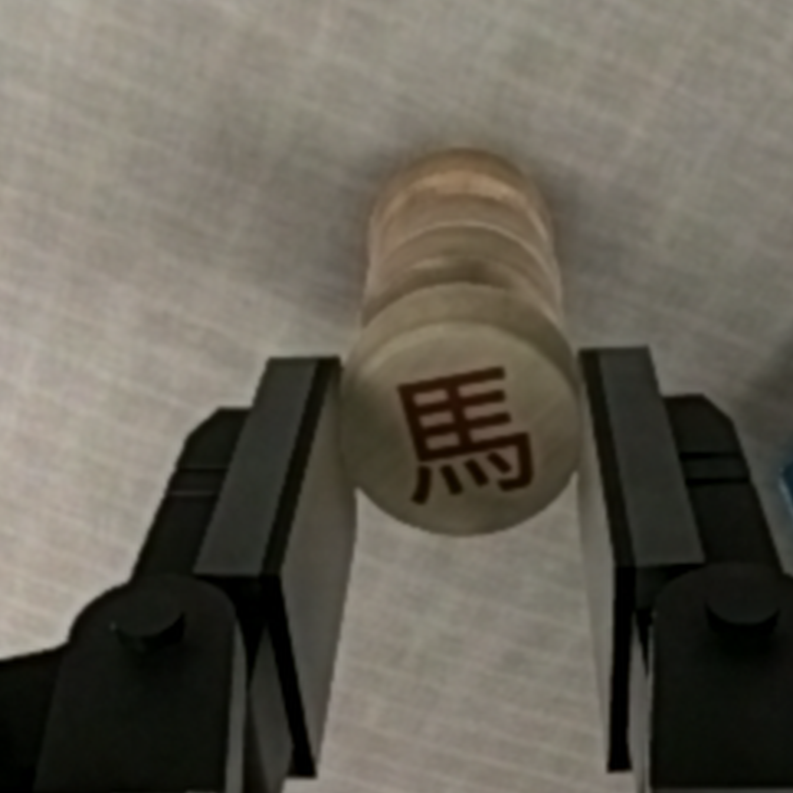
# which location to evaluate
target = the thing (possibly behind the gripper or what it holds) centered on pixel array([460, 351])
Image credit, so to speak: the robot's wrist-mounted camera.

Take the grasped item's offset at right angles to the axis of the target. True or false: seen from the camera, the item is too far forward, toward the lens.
True
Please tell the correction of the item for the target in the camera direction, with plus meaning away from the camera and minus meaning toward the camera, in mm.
+5.7 mm
